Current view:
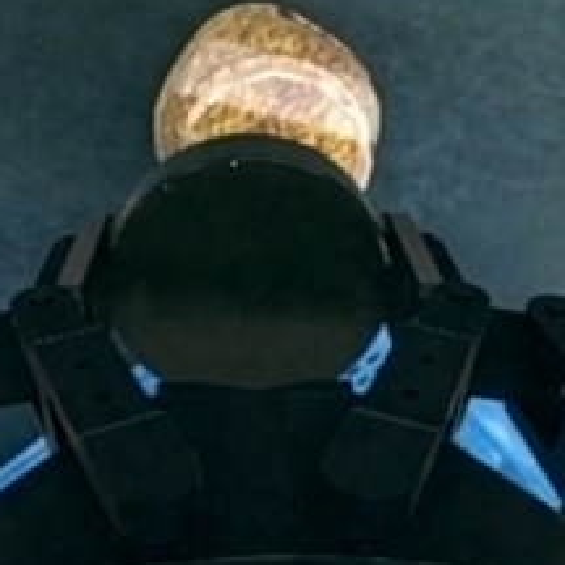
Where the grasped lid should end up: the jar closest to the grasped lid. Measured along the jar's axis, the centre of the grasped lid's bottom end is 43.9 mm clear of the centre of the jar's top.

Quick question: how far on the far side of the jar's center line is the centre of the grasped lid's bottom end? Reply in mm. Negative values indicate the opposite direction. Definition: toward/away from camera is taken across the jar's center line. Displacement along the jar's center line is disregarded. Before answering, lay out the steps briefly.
Leading end at (248, 259), jar at (275, 166)
Gap along the axis ≈ 43.9 mm
Pushed straight on, it lands at (243, 193)
Its miss has a component of 21.6 px farther from the camera
Scale that way ≈ 3.17 px/mm
Offset = 21.6 / 3.17 = 6.8 mm
Final answer: +6.8
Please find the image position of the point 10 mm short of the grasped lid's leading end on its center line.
(248, 279)
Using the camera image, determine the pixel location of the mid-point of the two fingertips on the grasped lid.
(247, 250)
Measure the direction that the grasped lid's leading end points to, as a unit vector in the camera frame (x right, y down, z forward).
[-0.02, -0.41, 0.91]
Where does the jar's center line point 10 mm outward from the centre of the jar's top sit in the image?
(277, 178)
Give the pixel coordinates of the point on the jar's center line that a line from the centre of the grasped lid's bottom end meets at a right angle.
(288, 227)
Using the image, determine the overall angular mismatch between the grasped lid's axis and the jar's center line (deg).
1
